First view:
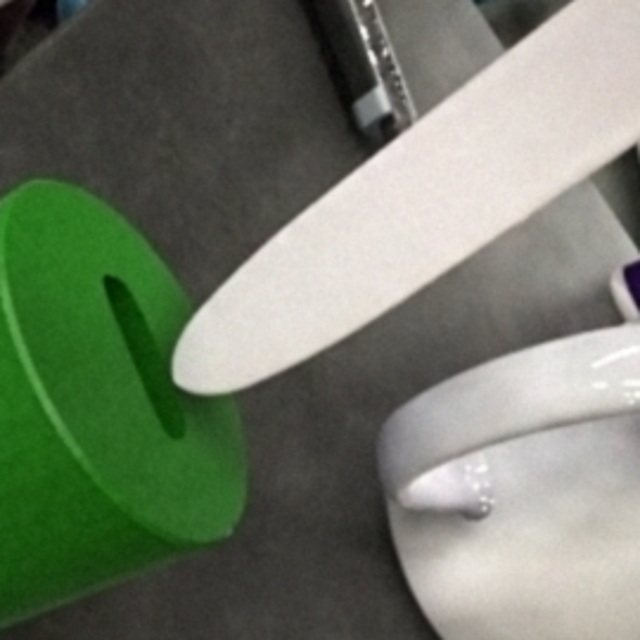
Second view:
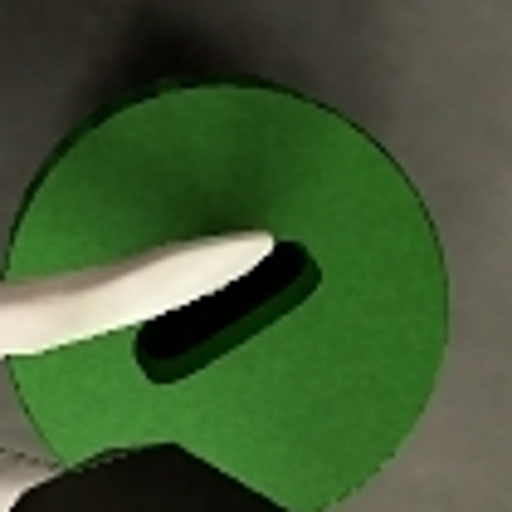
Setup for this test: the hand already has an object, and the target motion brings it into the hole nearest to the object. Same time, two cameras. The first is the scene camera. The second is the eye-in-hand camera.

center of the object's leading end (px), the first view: (177, 382)
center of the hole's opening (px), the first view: (147, 356)
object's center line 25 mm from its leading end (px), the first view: (360, 247)
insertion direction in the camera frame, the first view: [-0.83, 0.40, 0.39]
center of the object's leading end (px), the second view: (240, 265)
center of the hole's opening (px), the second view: (224, 308)
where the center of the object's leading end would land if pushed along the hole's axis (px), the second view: (240, 264)
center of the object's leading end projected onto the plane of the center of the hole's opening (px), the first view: (170, 385)

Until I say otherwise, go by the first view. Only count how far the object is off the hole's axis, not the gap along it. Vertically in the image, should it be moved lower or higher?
Higher

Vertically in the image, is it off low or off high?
Low

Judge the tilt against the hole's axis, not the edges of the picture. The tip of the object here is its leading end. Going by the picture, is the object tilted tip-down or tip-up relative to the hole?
tip-down

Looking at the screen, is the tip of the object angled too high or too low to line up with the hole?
Too low

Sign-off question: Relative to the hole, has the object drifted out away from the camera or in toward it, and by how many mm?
Out away from the camera, 1.9 mm

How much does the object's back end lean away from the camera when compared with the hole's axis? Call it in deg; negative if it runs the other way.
9

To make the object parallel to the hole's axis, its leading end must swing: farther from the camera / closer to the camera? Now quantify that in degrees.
9 degrees farther

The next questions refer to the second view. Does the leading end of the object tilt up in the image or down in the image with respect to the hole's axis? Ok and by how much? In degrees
0 degrees
